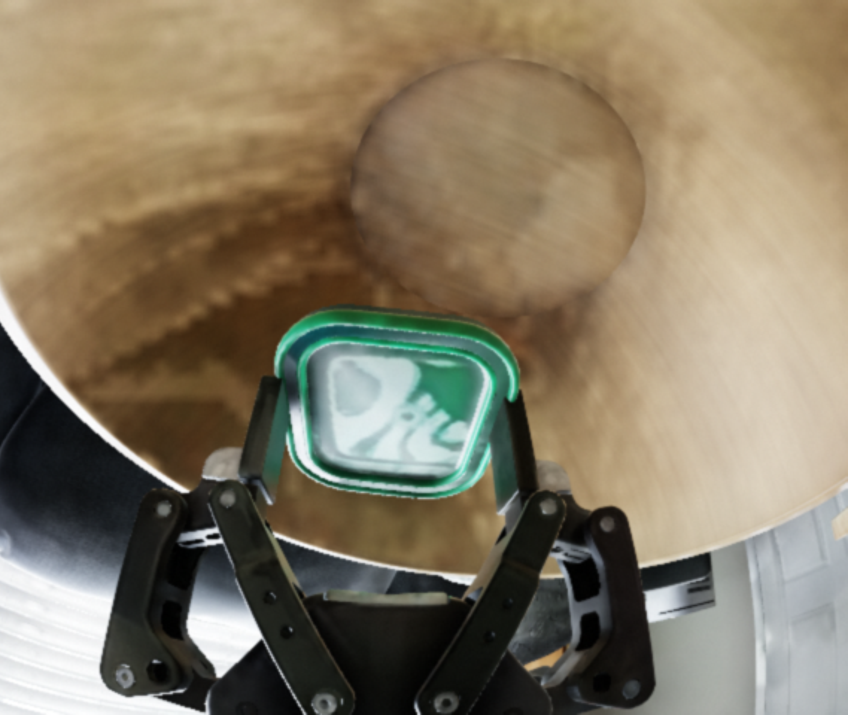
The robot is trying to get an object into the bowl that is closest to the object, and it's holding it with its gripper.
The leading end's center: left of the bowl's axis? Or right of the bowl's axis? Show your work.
Leading end at [392, 410], bowl at [500, 336]
Gap along the axis ≈ 13.6 mm
Pushed straight in, it lands at [395, 379]
Its miss has a component of 105.6 px left
Scale that way ≈ 2.84 px/mm
Offset = 105.6 / 2.84 = 37.2 mm
Final answer: left
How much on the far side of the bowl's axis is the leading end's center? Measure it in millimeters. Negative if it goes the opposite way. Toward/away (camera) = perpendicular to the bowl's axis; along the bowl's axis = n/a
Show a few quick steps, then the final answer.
Leading end at [392, 410], bowl at [500, 336]
Gap along the axis ≈ 13.6 mm
Pushed straight in, it lands at [395, 379]
Its miss has a component of 43.0 px away from the camera
Scale that way ≈ 1.76 px/mm
Offset = 43.0 / 1.76 = 24.4 mm
Final answer: 24.4
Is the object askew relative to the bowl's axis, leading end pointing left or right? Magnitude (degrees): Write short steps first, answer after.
Leading end at [392, 410]
10 mm back along its center line: [390, 431]
If it were straight, that would be at [390, 435]
The difference has a component of 0.6 px right
At about 2.88 px/mm, that's 0.6 / 2.88 = 0.2 mm
Its back end leans asin(0.2 / 10) = 1° that way, so its leading end points left
Final answer: left, 1°
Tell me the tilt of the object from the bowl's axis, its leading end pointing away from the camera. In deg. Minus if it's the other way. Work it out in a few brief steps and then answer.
If it were straight, the object would be seen about 59° from end-on
It's seen about 48° from end-on
Its back end leans 59 - 48 = 11° toward the camera, so its leading end points away from the camera
Final answer: 11
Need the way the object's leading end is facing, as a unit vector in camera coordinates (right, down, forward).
[0.11, -0.65, 0.75]
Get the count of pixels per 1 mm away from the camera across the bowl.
2.0
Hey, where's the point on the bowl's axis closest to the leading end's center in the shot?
[504, 369]
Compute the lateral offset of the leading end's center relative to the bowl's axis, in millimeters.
44.5 mm
